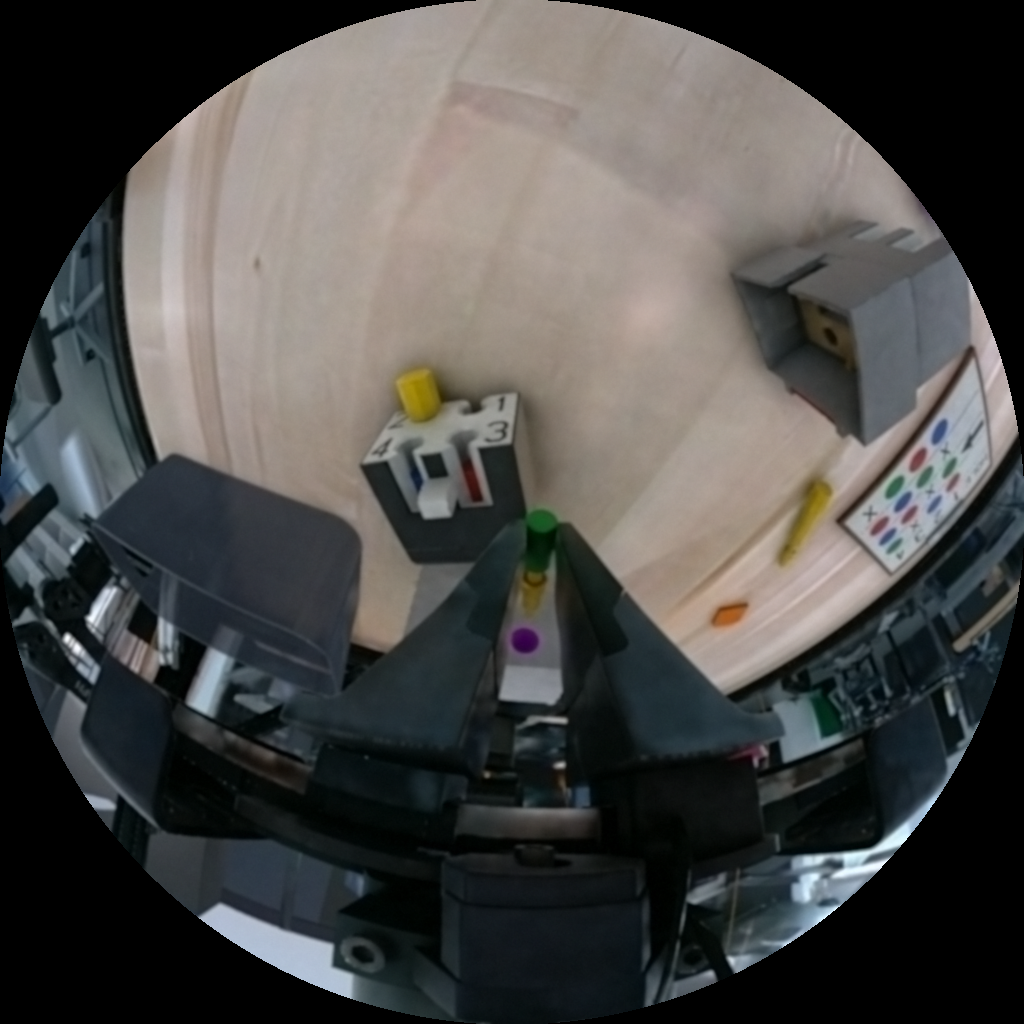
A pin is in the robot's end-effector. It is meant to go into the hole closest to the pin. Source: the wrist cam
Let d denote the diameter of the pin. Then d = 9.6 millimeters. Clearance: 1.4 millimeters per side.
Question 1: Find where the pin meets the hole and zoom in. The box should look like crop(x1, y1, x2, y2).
crop(470, 540, 590, 660)
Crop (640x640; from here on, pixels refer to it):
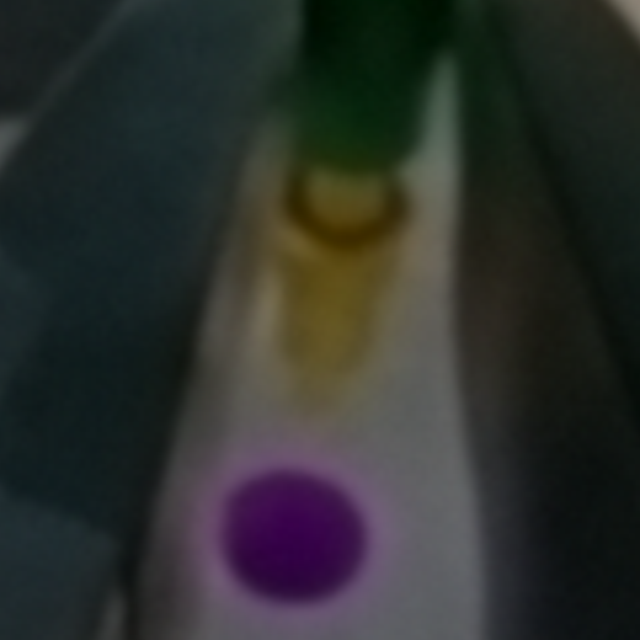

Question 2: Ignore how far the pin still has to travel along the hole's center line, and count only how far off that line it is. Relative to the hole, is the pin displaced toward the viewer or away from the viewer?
Toward the viewer

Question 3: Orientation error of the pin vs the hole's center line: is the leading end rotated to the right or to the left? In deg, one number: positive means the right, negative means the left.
3.6

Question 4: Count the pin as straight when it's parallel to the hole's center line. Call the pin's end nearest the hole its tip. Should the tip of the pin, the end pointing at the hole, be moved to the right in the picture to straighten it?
No

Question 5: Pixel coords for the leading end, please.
(314, 414)

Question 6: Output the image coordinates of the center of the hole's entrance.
(292, 536)

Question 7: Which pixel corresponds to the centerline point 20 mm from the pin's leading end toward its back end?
(334, 269)

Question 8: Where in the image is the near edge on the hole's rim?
(275, 597)

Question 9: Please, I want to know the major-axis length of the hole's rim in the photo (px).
141

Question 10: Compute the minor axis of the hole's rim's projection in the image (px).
124

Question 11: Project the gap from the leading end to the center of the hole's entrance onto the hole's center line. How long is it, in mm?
25.8 mm

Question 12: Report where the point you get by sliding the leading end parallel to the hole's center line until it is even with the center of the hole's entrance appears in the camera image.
(276, 553)

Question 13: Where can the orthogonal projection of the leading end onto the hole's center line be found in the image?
(332, 396)

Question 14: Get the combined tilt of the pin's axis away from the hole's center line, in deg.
3.6
